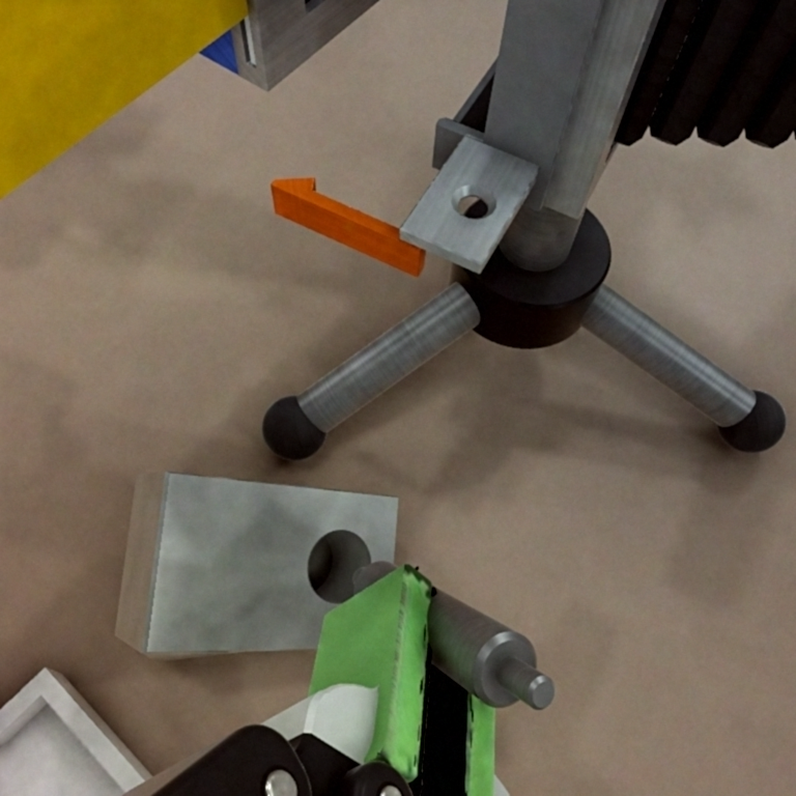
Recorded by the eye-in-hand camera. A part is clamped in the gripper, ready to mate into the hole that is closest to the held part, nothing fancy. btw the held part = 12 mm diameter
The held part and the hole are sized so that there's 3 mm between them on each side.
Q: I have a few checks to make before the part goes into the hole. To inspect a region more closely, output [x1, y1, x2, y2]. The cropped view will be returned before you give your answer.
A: [210, 450, 520, 760]
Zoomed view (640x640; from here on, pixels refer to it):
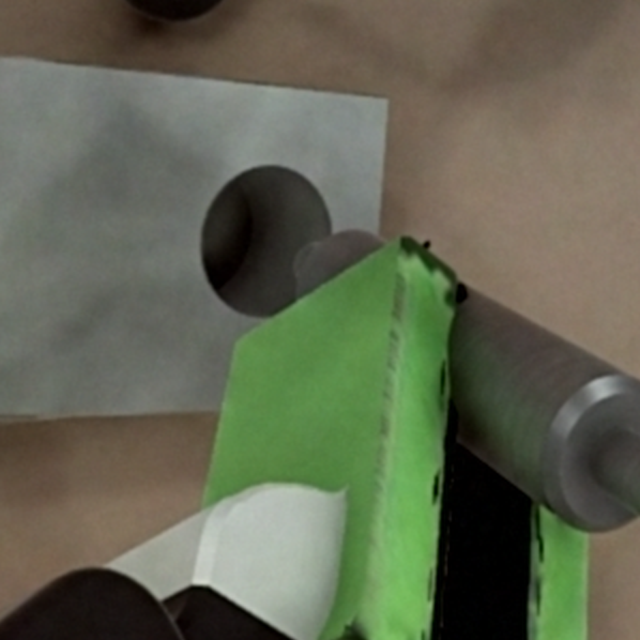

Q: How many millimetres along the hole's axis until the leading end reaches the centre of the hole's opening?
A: 14.9 mm

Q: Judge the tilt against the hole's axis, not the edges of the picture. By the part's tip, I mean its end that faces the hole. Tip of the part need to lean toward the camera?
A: Yes

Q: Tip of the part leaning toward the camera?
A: No

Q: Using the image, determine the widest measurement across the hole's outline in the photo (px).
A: 154 px

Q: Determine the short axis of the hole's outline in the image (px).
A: 131 px

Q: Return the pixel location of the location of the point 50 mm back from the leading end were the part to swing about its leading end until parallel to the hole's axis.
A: (613, 314)

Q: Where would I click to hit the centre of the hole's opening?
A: (268, 240)

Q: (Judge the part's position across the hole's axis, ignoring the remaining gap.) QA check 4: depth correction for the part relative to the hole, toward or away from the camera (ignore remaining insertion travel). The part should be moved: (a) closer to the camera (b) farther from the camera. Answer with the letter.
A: b

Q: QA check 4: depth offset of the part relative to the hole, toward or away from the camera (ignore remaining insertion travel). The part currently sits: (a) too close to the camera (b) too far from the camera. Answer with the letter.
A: a

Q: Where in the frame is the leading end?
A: (312, 263)

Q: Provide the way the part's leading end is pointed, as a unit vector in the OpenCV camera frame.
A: [-0.42, -0.03, 0.90]

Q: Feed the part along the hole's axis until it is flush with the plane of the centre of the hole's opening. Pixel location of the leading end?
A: (249, 252)
